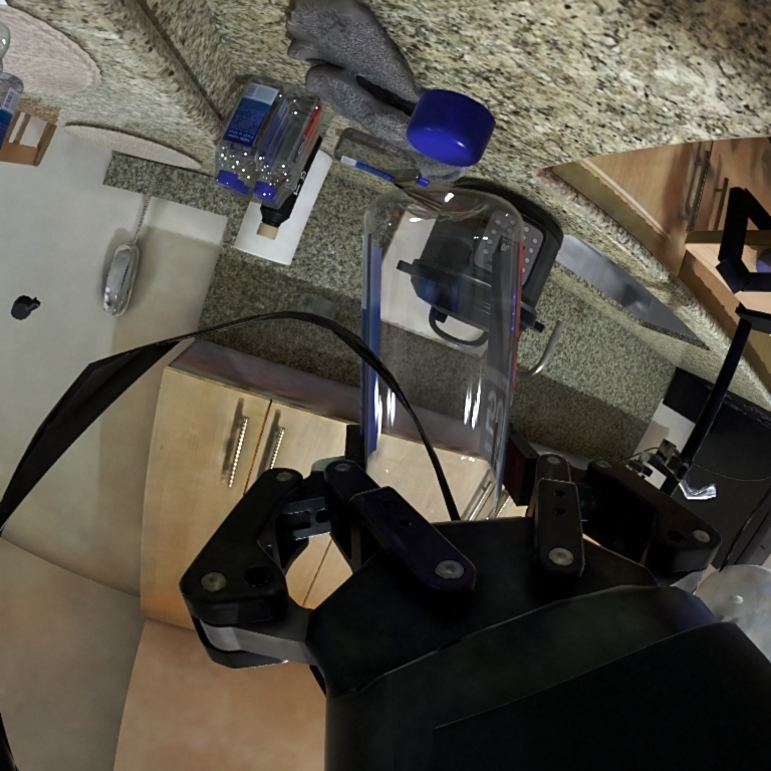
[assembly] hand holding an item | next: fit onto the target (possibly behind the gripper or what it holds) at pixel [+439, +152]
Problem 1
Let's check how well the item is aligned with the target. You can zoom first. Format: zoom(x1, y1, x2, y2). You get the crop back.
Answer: zoom(170, 30, 580, 440)
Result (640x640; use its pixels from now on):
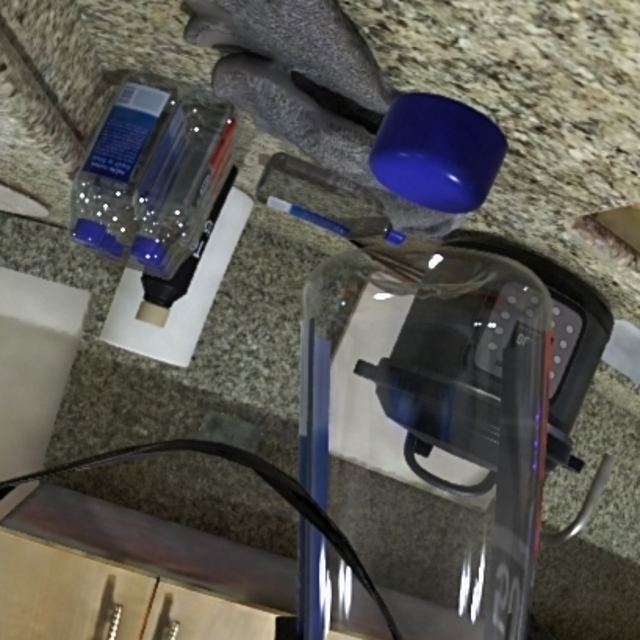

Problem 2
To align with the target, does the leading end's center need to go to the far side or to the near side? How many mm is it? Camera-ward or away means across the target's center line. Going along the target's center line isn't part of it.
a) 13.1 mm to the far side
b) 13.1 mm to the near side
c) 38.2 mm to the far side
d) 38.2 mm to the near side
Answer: b

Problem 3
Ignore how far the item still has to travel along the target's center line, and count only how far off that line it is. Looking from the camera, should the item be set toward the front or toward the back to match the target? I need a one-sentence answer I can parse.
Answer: It should be set toward the front.

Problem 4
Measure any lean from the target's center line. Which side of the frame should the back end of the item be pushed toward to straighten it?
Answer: Left

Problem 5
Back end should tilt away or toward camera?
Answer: away

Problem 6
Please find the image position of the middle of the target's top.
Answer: (421, 190)

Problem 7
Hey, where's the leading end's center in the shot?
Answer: (424, 267)

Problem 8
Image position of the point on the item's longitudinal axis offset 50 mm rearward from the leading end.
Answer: (419, 454)

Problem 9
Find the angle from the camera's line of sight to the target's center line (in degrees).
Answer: 69°

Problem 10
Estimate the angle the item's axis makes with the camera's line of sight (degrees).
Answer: 76°

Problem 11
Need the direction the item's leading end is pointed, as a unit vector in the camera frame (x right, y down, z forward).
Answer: [0.02, -0.97, -0.24]

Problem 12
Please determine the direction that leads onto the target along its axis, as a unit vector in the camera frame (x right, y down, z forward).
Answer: [0.37, -0.89, -0.26]

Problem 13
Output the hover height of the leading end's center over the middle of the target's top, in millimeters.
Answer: 15.2 mm

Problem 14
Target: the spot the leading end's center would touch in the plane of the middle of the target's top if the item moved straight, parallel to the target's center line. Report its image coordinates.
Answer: (445, 218)
